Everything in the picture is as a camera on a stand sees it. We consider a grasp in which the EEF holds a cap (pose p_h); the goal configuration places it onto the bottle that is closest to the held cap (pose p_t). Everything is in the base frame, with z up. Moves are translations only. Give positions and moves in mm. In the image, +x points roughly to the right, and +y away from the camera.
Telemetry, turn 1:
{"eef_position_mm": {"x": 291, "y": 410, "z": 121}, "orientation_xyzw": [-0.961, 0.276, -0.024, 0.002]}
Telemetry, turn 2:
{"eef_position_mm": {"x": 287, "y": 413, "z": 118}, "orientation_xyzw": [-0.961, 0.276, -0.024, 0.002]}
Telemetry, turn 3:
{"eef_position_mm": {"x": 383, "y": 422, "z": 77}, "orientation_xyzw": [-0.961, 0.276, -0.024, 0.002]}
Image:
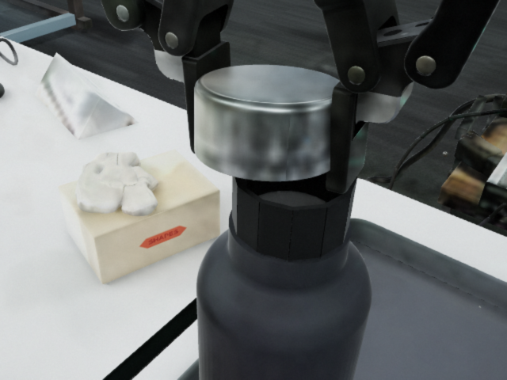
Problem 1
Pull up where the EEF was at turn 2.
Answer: {"x": 287, "y": 413, "z": 118}

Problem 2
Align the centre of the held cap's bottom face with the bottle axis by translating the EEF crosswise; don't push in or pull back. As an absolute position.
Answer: {"x": 393, "y": 422, "z": 77}
